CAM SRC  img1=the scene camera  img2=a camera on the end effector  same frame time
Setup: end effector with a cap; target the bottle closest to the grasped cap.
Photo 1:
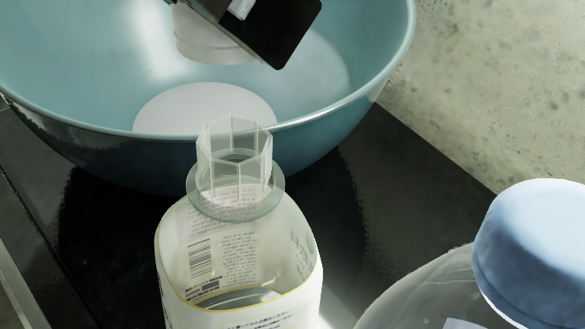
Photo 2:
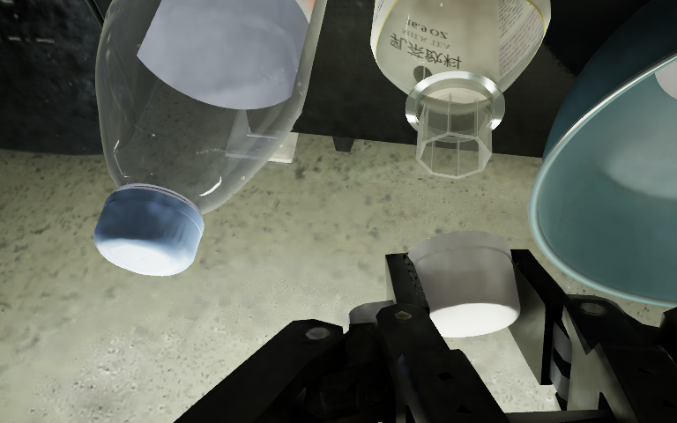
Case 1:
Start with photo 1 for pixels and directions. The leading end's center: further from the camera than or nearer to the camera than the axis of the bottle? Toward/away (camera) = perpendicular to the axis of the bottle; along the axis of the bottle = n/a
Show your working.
Photo 1: leading end at (229, 39), bottle at (234, 139)
Photo 2: leading end at (457, 255), bottle at (453, 156)
Let g be the gap along the axis, d the offset away from photo 1's camera, and s the offset to the right in photo 1
s ≈ -1.0 mm
In photo 1 it looks 27.1 mm out along the axis: 0.73 g + 0.68 d = 27.1
In photo 2 it looks 2.0 mm across the axis (right is positive): 0.74 d - 0.67 s = 2.0
Solving: g = 35.4 mm, d = 1.8 mm
Answer: Further
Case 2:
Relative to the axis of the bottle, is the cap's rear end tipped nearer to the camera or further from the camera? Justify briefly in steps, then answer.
If it were straight, the cap would be seen about 56° from end-on
It's seen about 64° from end-on
Its rear end leans 64 - 56 = 8° further from the camera, so its leading end points nearer to the camera
Answer: Further
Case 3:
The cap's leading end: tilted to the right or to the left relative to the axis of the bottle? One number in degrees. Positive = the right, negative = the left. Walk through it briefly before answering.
Leading end at (229, 39)
10 mm back along its center line: (225, 5)
If it were straight, that would be at (228, 7)
The difference has a component of 2.9 px to the left
At about 3.83 px/mm, that's 2.9 / 3.83 = 0.8 mm
Its rear end leans asin(0.8 / 10) = 5° that way, so its leading end points to the right
Answer: 5
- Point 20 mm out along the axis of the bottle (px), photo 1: (233, 88)
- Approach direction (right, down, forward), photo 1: [-0.06, 0.70, 0.71]
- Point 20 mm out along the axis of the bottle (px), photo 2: (451, 209)
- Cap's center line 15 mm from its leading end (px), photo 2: (464, 304)
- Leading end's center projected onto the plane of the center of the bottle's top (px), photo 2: (459, 157)
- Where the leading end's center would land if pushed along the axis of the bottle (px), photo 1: (231, 135)
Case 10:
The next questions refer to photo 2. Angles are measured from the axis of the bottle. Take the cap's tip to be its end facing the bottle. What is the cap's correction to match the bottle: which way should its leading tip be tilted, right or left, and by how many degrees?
Right, 9 degrees
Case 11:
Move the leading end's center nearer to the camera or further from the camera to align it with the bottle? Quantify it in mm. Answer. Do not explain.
Nearer, 0.5 mm
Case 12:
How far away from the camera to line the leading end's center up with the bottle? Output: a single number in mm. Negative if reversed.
-0.5
